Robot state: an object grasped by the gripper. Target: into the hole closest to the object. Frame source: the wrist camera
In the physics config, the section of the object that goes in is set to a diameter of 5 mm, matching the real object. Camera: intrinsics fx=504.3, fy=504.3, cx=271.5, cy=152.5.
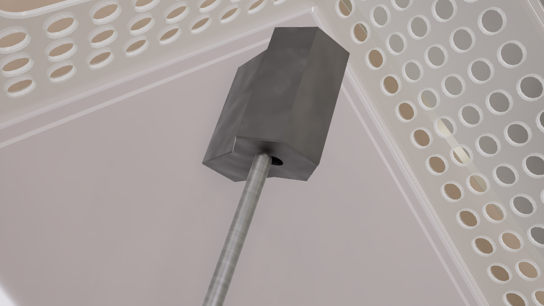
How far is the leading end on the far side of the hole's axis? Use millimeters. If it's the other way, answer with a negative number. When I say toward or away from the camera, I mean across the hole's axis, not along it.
-4.4
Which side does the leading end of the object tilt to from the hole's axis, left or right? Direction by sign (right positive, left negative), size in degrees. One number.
1
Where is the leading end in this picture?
(265, 152)
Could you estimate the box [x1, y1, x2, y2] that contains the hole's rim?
[263, 155, 283, 165]
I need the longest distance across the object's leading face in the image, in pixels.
16
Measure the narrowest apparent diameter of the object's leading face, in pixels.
6
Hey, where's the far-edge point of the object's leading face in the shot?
(264, 155)
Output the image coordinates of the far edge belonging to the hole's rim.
(271, 164)
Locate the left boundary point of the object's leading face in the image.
(258, 149)
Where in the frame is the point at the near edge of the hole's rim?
(274, 156)
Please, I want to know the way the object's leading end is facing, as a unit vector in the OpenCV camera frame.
[0.30, -0.87, 0.40]
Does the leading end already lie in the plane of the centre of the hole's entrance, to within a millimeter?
yes
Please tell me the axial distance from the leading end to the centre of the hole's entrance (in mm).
0.1
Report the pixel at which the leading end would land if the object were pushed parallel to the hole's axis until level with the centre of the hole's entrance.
(265, 152)
